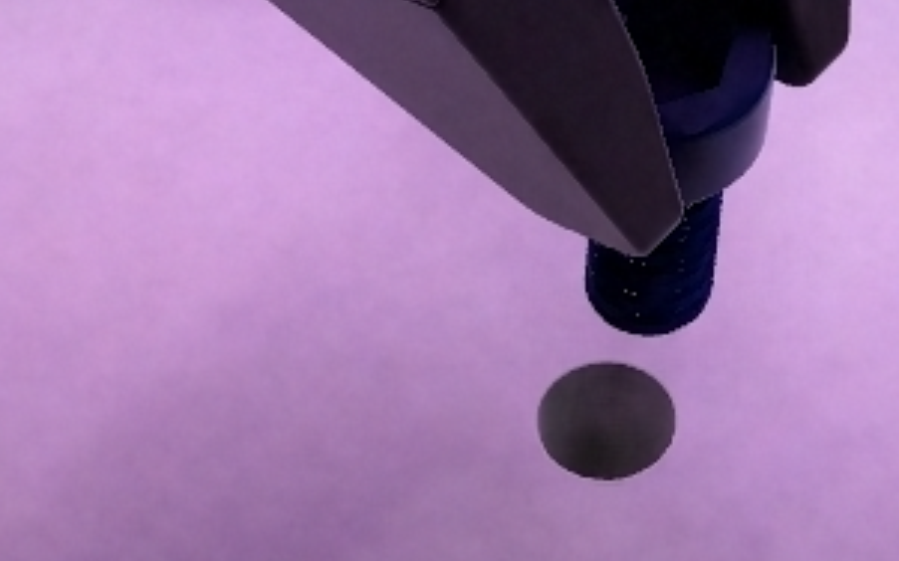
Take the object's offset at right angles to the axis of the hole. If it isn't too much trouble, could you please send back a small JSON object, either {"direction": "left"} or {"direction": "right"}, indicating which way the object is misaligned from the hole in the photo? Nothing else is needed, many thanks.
{"direction": "right"}

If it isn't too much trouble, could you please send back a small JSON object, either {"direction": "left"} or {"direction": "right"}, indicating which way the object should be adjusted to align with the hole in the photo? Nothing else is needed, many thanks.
{"direction": "left"}

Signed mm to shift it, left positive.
2.9 mm

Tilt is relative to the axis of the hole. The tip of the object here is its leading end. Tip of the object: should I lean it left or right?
Right.

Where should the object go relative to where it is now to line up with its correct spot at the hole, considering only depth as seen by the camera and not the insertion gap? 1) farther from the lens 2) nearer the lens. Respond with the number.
1

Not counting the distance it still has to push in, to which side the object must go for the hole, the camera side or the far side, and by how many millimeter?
To the far side, 1.5 mm.

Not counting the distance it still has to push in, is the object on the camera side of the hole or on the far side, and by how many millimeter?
On the camera side, 1.5 mm.

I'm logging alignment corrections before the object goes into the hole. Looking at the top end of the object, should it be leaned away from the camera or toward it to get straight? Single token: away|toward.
away
